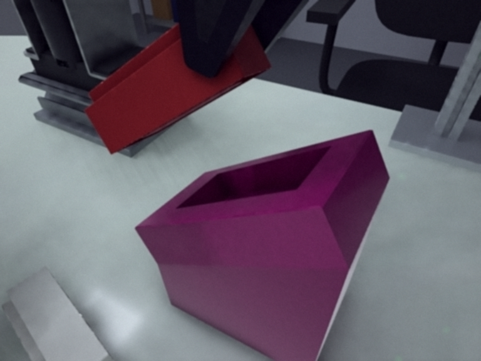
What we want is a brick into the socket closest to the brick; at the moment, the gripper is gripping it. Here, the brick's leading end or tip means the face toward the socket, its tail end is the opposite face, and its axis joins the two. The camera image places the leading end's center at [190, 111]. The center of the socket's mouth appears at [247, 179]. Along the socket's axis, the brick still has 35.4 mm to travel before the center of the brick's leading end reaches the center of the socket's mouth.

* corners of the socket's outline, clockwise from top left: [174, 208], [217, 173], [332, 145], [296, 189]
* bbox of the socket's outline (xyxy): [174, 145, 332, 208]
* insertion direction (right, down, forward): [0.43, 0.86, 0.28]
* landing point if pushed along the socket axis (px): [231, 190]
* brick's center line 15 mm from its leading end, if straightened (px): [170, 74]
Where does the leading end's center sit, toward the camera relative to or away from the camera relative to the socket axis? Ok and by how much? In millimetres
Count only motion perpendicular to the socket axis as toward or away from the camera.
3.0 mm toward
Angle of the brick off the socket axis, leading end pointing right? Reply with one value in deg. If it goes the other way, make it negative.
1
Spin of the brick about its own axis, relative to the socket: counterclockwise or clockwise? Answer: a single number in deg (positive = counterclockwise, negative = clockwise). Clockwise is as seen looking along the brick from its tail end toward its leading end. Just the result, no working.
15
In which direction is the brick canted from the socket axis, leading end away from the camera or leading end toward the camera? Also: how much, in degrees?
5° toward
